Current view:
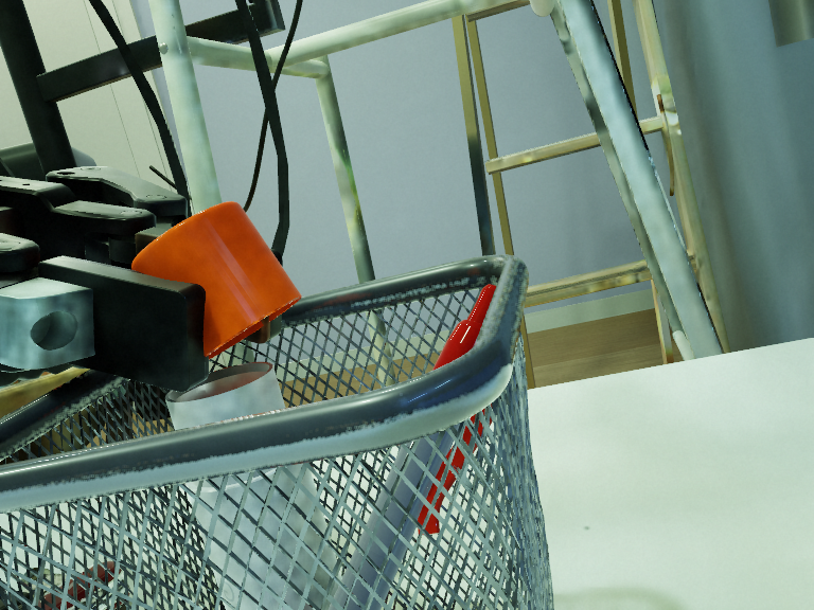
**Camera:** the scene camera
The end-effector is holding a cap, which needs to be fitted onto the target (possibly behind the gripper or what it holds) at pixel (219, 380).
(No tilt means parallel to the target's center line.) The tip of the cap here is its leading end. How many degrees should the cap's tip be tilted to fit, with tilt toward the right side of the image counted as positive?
-16°

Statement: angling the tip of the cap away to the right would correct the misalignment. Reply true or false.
false

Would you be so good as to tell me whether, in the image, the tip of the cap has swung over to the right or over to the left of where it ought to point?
It has swung 16° over to the right.

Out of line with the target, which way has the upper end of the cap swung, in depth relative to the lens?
Away from the lens

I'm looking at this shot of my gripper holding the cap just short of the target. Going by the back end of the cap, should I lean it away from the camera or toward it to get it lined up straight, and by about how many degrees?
Toward the camera, 13°

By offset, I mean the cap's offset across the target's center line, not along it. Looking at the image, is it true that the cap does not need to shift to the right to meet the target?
Yes

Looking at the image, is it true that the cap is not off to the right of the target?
No

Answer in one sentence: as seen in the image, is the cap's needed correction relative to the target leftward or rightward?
Its needed correction is leftward.
